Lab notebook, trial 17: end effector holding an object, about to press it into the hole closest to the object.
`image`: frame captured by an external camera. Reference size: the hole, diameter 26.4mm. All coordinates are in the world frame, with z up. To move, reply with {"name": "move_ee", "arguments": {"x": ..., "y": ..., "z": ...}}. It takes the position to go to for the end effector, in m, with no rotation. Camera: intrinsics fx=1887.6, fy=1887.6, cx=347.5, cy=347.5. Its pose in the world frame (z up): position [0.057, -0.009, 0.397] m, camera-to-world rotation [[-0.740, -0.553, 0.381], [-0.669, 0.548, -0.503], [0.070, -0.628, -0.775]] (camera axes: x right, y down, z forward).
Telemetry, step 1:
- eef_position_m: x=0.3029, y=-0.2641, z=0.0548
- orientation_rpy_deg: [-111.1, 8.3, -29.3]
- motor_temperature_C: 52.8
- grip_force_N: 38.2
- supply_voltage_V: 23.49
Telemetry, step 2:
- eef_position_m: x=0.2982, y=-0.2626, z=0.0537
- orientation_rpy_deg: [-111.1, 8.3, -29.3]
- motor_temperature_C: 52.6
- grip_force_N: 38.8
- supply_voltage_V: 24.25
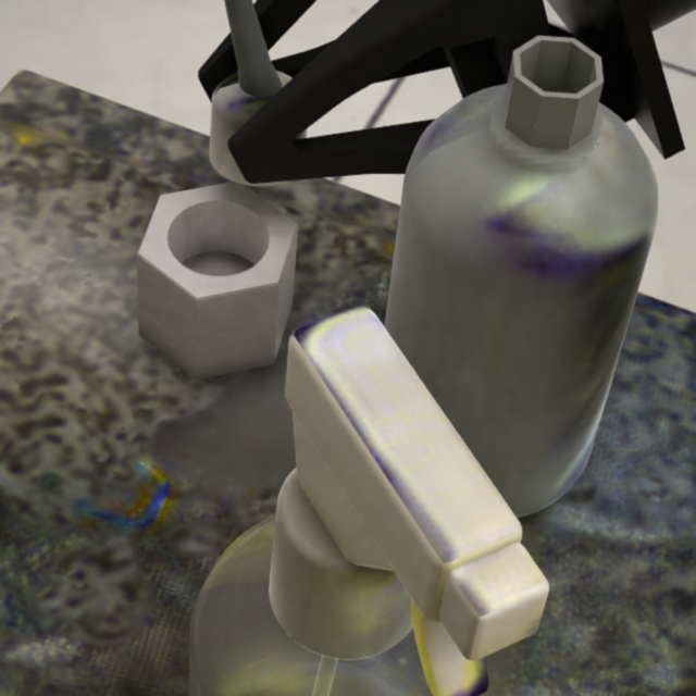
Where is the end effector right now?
x=0.2982, y=-0.2626, z=0.0537

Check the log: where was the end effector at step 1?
x=0.3029, y=-0.2641, z=0.0548
